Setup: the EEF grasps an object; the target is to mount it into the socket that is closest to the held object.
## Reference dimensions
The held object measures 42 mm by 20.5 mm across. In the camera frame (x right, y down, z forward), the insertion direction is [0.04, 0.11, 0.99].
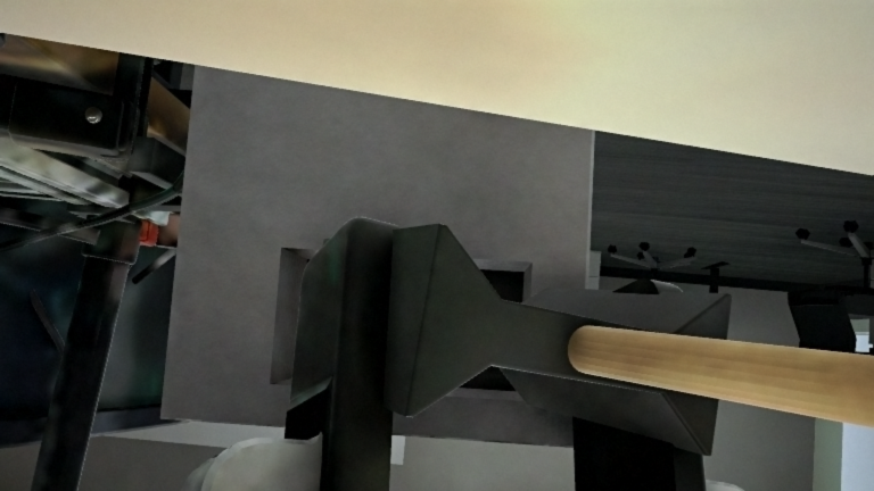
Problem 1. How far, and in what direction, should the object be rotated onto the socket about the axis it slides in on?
7 degrees counterclockwise

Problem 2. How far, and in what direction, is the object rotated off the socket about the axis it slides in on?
7 degrees clockwise

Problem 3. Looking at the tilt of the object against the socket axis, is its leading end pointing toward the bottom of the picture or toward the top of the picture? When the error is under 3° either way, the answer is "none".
up

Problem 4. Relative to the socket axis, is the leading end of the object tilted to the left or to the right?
left

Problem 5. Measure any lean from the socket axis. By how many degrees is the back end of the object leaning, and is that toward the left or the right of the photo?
27°, toward the right.

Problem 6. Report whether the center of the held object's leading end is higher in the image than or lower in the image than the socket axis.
lower

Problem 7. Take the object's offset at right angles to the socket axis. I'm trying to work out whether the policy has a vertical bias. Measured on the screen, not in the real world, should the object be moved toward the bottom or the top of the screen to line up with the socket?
Top

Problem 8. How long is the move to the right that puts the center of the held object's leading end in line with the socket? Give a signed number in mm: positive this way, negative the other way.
-6.3

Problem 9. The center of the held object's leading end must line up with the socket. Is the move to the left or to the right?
left

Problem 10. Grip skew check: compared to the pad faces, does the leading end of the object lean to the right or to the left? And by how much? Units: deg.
0°
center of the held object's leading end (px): (431, 326)
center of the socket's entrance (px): (401, 323)
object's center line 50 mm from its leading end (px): (621, 354)
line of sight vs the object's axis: 25°
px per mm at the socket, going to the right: 5.4
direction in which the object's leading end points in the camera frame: [-0.42, 0.03, 0.91]

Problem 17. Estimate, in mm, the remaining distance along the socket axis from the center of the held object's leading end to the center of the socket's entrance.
Can't tell exactly from nearly end-on: probably 1 to 17 mm. A look from the side would settle it.
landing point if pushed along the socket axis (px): (435, 326)
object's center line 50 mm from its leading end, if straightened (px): (406, 322)
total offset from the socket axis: 6.4 mm
